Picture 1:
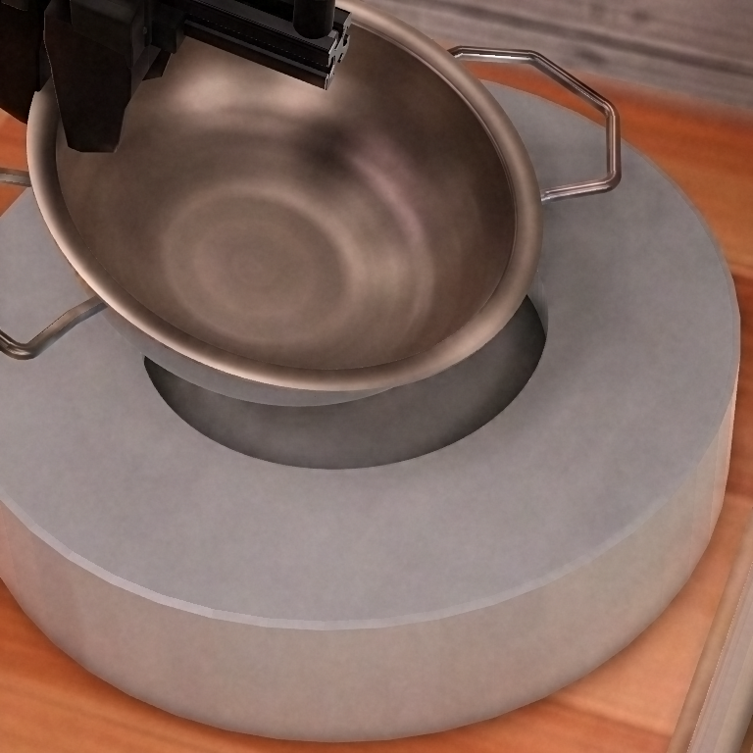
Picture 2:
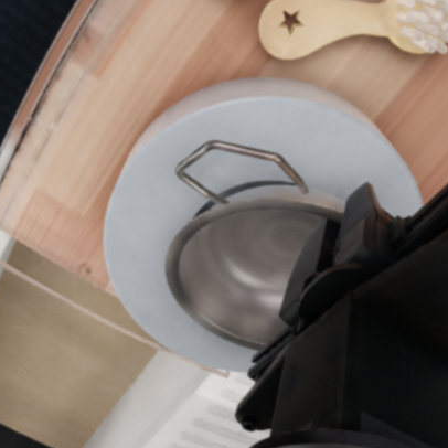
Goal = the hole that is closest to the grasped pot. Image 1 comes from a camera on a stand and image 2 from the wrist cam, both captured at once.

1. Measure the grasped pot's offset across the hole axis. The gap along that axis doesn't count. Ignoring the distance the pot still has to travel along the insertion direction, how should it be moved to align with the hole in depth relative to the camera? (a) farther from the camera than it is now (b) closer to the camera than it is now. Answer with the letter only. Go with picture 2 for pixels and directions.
a
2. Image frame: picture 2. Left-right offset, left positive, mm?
-11.7 mm
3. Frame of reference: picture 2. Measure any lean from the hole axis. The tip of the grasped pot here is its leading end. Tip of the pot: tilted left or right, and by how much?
Right by 13.6°
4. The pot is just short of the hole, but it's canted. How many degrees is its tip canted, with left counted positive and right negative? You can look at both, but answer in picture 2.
-13.6°
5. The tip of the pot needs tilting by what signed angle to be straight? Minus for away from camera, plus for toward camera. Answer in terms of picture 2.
-12.9°
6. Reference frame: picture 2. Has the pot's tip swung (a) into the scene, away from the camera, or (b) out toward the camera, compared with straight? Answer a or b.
b
